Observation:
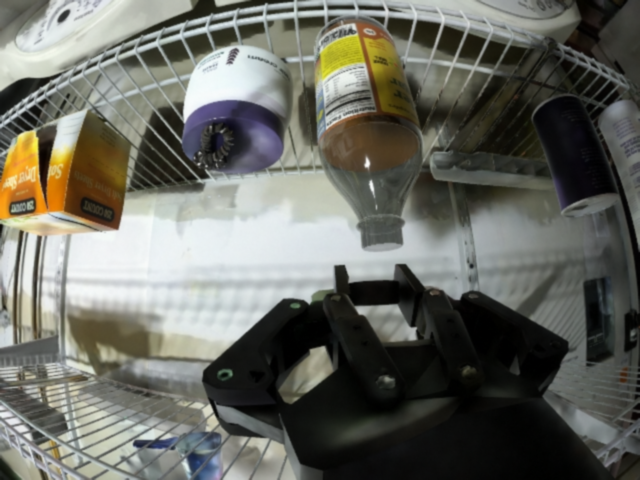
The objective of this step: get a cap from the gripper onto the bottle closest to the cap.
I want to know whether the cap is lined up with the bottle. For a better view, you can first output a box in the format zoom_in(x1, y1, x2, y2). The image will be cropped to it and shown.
zoom_in(320, 200, 440, 320)
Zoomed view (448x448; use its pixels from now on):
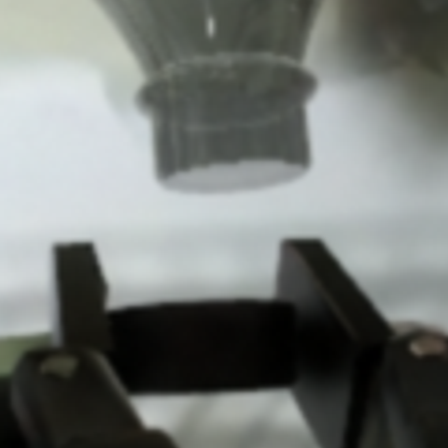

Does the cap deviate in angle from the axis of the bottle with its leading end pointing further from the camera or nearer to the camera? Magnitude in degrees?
1 deg further

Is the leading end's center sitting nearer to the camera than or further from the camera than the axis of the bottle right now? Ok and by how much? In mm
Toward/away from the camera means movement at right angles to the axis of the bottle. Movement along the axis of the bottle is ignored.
Unclear from this view: probably between 6.0 mm nearer and 6.0 mm further. I'd look again from closer, or from another side.
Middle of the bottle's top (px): (233, 179)
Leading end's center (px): (198, 310)
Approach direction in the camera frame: [-0.02, -0.97, 0.25]
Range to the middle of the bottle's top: 16.4 cm
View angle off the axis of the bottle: 78 deg
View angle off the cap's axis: 84 deg
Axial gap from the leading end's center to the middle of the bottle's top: 19.8 mm
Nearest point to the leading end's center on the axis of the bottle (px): (241, 306)
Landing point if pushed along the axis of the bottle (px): (190, 184)
